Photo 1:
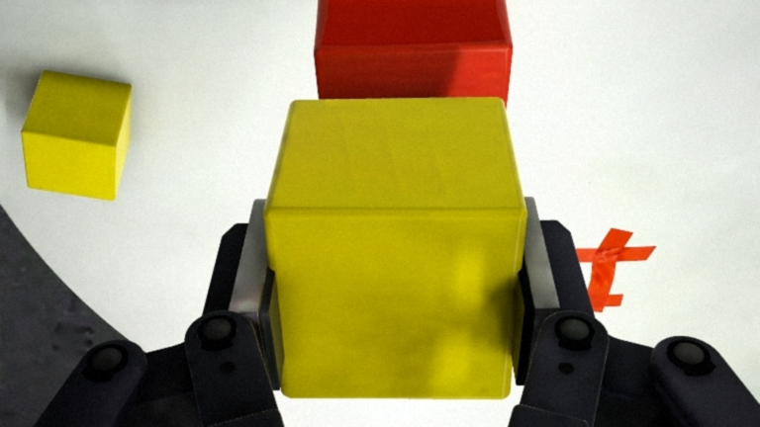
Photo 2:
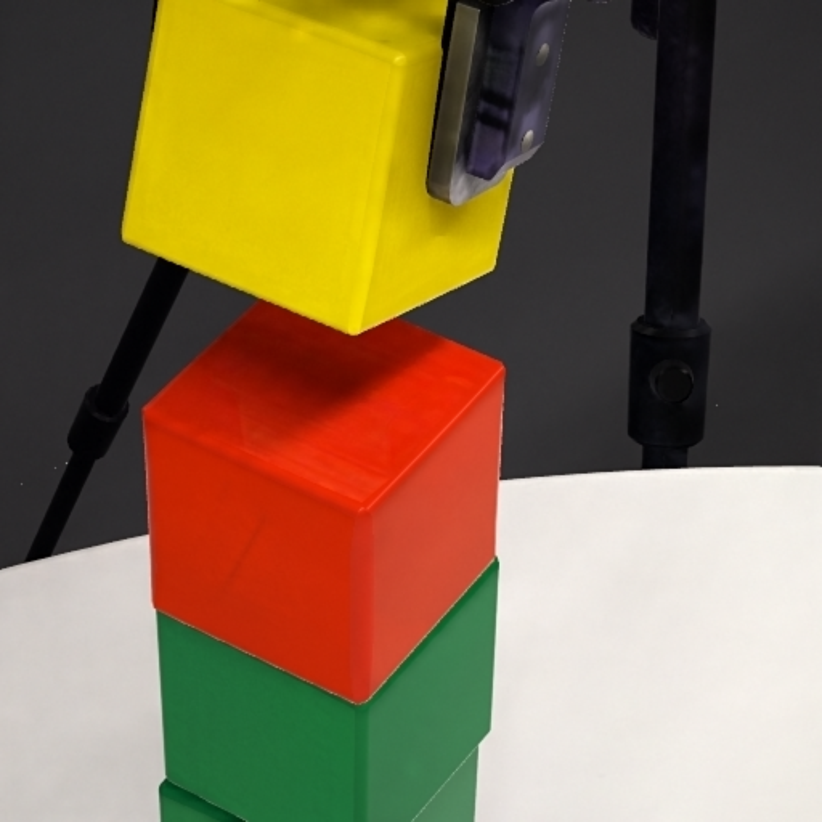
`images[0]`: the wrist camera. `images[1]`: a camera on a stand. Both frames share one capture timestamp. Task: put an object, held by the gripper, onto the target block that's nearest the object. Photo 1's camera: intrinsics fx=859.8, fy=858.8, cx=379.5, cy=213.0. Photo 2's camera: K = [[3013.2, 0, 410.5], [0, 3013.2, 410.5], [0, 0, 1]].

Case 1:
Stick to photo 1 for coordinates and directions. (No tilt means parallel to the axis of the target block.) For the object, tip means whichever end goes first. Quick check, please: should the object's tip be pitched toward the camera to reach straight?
Yes

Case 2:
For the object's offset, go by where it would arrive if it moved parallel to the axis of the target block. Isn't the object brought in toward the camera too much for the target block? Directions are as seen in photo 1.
Yes

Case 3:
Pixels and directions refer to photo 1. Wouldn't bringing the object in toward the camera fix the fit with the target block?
No

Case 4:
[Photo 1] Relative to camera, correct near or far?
Far

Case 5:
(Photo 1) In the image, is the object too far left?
Yes
